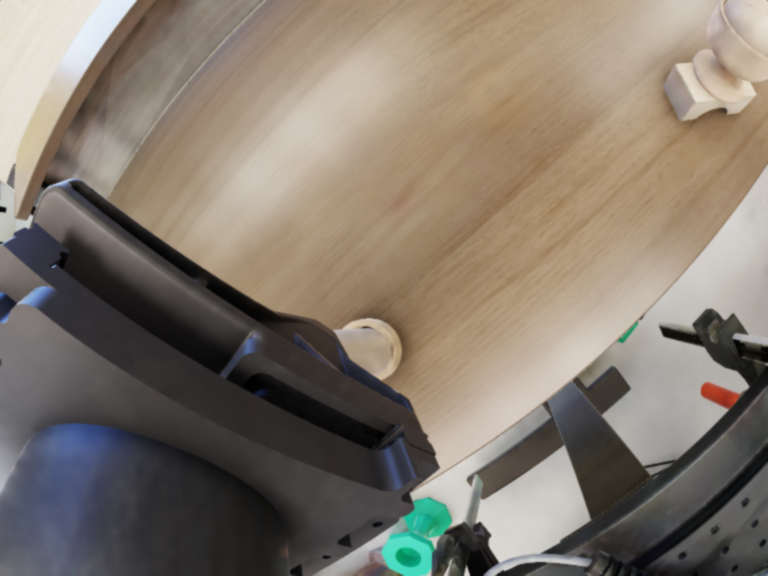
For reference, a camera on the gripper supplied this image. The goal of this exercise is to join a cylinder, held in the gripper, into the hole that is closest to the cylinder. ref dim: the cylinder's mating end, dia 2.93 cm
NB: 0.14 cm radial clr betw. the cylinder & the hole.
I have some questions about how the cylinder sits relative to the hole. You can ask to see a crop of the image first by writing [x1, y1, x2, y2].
[320, 310, 440, 430]
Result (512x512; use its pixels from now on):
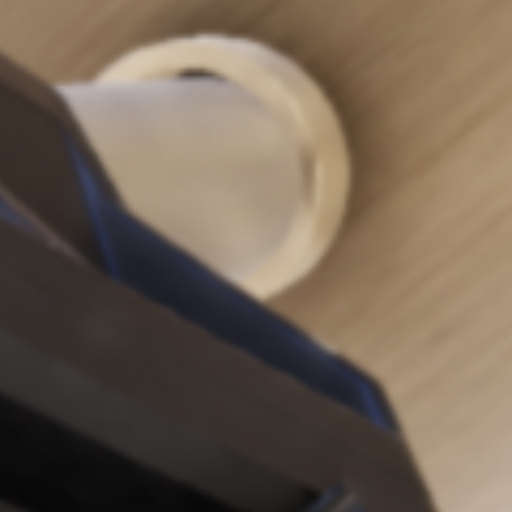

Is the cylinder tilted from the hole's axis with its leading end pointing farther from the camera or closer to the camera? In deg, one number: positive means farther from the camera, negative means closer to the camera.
1

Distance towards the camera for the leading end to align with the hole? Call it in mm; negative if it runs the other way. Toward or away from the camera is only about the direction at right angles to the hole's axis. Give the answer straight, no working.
-3

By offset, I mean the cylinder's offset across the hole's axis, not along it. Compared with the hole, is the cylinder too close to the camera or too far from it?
Too close

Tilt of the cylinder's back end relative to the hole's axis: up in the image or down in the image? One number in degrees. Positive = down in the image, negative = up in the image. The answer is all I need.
-1
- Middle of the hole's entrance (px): [184, 181]
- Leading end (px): [206, 179]
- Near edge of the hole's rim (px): [287, 151]
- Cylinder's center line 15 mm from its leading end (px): [165, 189]
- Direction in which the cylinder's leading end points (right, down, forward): [0.33, 0.08, 0.94]
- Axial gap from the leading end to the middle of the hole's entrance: 1 mm
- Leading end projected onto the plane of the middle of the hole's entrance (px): [207, 179]
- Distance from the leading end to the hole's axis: 4 mm
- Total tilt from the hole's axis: 2 deg
